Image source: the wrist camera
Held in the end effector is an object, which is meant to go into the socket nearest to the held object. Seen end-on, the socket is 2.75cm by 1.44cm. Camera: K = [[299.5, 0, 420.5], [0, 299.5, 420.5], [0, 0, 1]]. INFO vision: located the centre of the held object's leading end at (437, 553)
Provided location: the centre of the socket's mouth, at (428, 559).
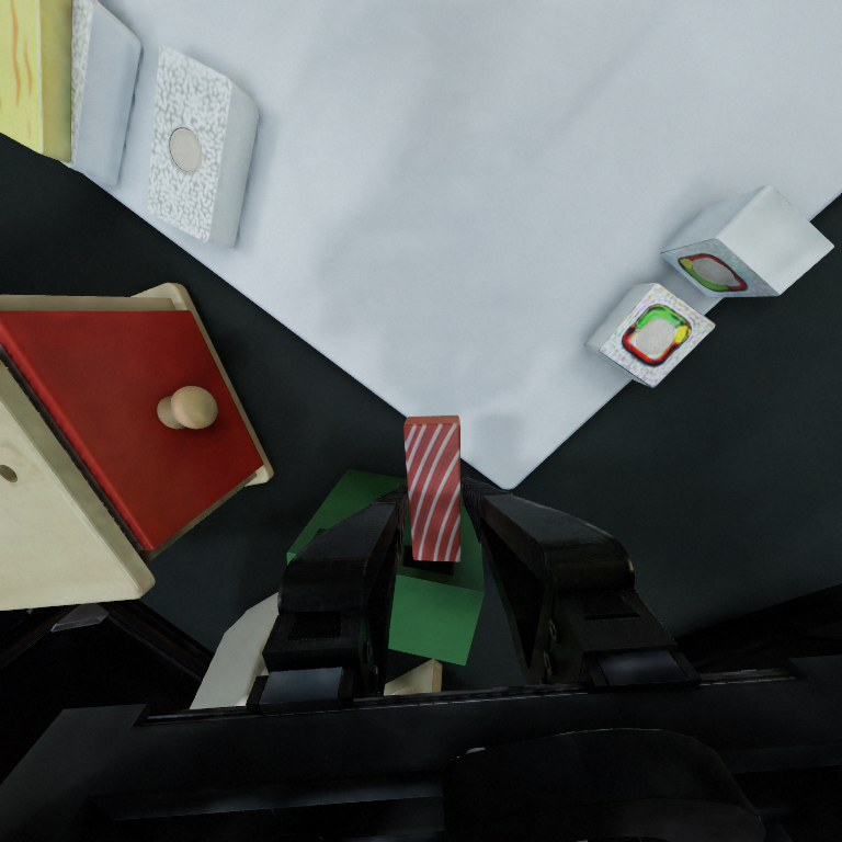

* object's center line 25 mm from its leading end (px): (435, 513)
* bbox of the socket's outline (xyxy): [399, 544, 454, 576]
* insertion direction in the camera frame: [-0.11, 0.92, 0.37]
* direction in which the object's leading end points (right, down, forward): [0.05, 0.94, 0.34]
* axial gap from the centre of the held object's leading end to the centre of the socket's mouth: 5 mm
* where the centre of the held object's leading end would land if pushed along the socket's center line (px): (436, 560)
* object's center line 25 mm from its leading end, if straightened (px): (443, 515)

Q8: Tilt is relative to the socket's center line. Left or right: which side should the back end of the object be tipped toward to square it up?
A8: Right

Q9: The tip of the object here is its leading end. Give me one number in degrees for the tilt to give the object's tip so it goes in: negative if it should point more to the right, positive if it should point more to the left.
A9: +9.5°

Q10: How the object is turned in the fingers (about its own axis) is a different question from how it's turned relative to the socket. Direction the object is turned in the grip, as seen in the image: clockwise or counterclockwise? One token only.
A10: clockwise

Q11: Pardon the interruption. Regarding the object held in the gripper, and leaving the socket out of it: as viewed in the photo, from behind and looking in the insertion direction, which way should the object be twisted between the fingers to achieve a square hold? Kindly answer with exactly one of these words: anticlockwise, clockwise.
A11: anticlockwise

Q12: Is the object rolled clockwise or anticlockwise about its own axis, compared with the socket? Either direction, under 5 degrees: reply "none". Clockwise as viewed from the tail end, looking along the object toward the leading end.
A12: none

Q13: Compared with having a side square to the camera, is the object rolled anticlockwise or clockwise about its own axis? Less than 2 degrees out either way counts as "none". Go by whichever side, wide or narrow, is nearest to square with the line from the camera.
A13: clockwise

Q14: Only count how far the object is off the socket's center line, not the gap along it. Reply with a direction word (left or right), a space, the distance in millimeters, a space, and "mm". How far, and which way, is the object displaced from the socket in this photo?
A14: right 4 mm

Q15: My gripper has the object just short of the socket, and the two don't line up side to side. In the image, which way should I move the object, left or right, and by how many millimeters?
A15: Left, 4 mm
